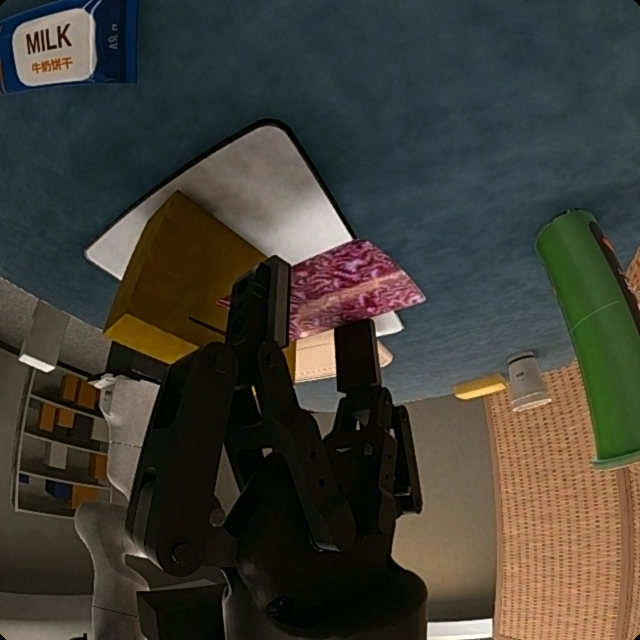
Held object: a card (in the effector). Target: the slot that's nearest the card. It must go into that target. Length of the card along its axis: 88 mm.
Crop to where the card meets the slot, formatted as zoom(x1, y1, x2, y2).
zoom(150, 190, 470, 510)
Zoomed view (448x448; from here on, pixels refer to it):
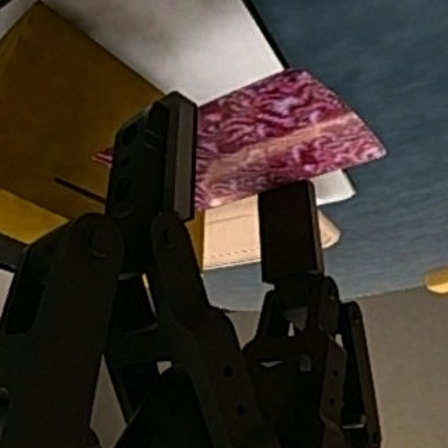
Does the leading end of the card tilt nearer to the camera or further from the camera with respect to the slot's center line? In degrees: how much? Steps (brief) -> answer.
If it were straight, the card would be seen about 48° from end-on
It's seen about 42° from end-on
Its back end leans 48 - 42 = 6° nearer to the camera, so its leading end points further from the camera
Answer: further, 6 degrees
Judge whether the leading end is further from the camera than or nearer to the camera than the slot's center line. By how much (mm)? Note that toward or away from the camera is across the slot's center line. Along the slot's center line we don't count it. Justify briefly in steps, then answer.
Leading end at (147, 186), slot at (107, 202)
Gap along the axis ≈ 28.8 mm
Pushed straight in, it lands at (103, 204)
Its miss has a component of 4.8 px nearer to the camera
Scale that way ≈ 1.65 px/mm
Offset = 4.8 / 1.65 = 2.9 mm
Answer: nearer, 2.9 mm
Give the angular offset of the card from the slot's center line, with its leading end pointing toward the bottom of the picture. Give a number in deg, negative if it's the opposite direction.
-1
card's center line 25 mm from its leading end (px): (191, 169)
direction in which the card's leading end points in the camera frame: [-0.77, 0.24, 0.59]
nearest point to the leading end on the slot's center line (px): (152, 184)
